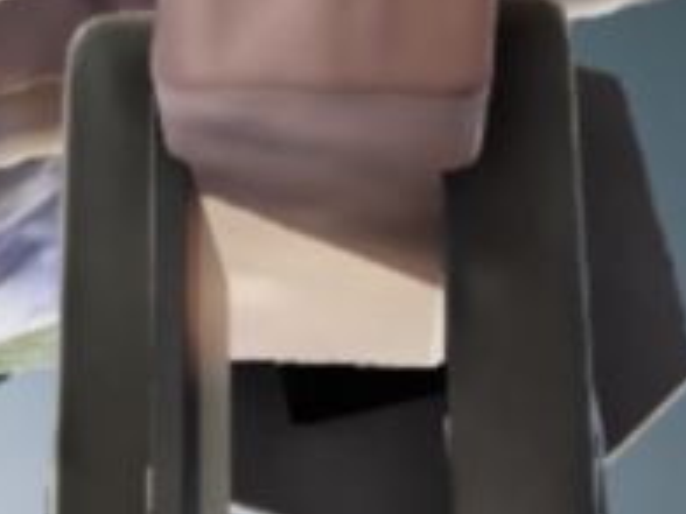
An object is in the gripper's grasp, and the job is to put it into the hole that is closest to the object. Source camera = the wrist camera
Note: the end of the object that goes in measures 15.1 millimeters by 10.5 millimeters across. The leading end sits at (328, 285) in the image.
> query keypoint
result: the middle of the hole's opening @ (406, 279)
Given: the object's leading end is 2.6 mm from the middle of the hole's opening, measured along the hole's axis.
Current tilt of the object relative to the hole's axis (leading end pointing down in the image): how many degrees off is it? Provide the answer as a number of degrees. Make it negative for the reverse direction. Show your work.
Leading end at (328, 285)
30 mm back along its center line: (320, 137)
If it were straight, that would be at (318, 219)
The difference has a component of 83.2 px up in the image
At about 19.86 px/mm, that's 83.2 / 19.86 = 4.2 mm
Its rear end leans asin(4.2 / 30) = 8° that way, so its leading end points down in the image
Answer: 8

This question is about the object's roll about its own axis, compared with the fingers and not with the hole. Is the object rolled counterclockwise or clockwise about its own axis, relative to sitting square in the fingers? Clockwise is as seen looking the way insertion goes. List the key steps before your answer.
Across its leading end, its midline runs from (210, 279) to (447, 291)
Square in the fingers, that would run from (210, 287) to (447, 283)
So it's rolled about 4° clockwise
Answer: clockwise

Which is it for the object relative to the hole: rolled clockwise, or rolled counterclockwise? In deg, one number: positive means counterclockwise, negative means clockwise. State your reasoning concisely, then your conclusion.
Across its leading end, its midline runs from (210, 279) to (447, 291)
Matched to the hole, that would run from (212, 310) to (443, 260)
So it's rolled about 15° clockwise
Answer: -15

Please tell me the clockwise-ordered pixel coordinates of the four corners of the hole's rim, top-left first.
(232, 199), (527, 133), (585, 362), (282, 429)

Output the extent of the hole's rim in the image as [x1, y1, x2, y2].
[232, 133, 585, 429]

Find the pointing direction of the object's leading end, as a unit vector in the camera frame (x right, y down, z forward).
[0.06, 0.41, 0.91]

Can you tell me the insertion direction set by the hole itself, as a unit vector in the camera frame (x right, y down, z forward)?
[0.06, 0.28, 0.96]

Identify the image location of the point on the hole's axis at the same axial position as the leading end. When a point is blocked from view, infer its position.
(407, 275)

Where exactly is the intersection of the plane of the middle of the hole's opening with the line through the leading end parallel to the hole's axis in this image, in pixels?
(329, 290)
